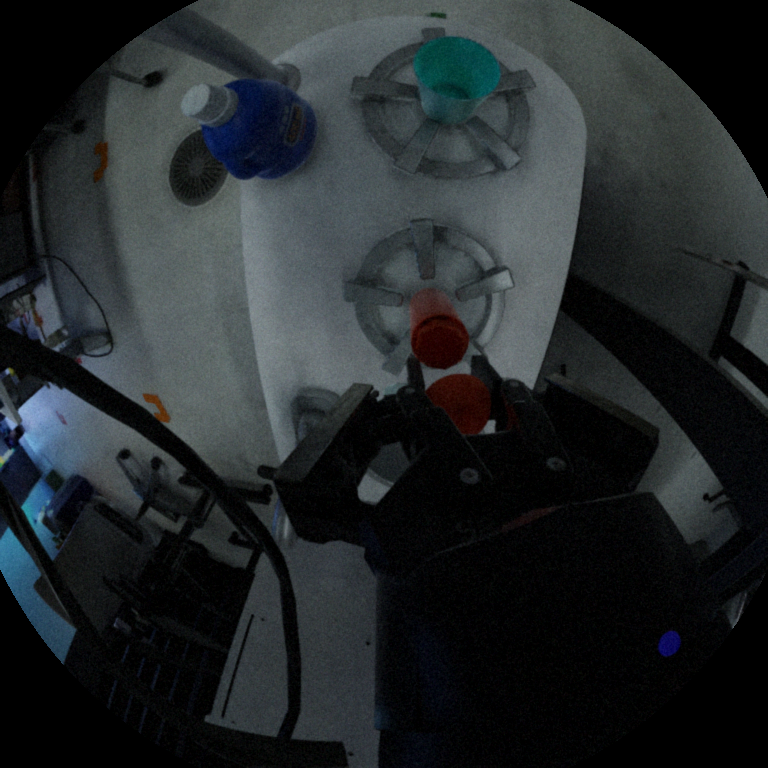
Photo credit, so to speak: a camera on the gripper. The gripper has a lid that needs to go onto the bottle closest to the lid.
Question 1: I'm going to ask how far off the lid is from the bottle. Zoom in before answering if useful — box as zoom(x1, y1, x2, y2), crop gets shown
zoom(370, 310, 530, 470)
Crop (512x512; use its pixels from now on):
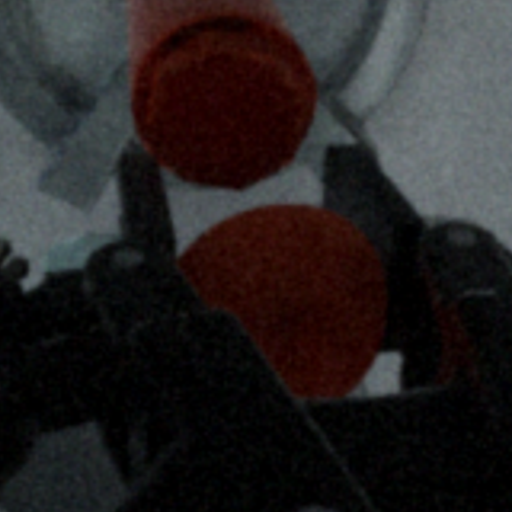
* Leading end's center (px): (272, 300)
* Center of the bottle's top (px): (228, 120)
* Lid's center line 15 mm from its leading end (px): (292, 363)
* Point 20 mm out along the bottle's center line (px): (236, 176)
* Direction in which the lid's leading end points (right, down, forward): [0.00, -0.55, 0.84]
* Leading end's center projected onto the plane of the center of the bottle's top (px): (255, 191)
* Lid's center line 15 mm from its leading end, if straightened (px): (282, 363)
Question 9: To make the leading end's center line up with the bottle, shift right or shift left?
Left
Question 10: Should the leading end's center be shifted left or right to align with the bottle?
Left
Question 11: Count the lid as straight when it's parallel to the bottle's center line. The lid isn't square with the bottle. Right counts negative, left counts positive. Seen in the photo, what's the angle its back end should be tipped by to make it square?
6°
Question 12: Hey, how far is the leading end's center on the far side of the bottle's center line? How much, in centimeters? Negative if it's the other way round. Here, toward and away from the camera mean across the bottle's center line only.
1.53
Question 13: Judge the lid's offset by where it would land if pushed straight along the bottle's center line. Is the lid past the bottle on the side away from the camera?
Yes
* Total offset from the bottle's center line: 1.55 cm
